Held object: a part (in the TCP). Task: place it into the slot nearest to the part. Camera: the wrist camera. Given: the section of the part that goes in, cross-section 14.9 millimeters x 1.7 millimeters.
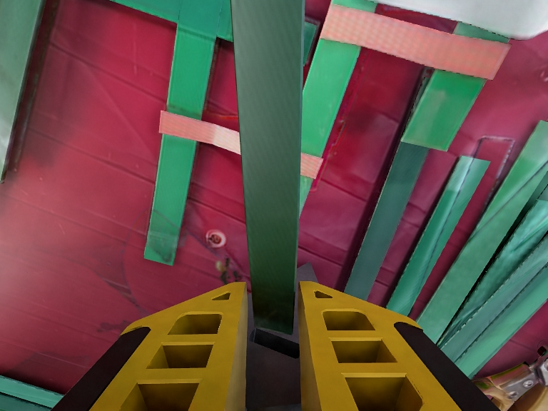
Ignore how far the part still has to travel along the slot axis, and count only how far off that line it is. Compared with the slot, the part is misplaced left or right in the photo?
Left

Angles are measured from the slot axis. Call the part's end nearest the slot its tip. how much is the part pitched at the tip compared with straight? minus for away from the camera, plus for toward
-8°

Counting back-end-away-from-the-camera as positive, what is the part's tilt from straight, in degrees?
-8 degrees

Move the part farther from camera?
Yes

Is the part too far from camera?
No

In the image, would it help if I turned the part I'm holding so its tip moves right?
No

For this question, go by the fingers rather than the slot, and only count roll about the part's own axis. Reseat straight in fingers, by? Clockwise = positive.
-20°

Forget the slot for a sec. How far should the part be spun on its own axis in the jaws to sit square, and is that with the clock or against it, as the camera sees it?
20 degrees against the clock
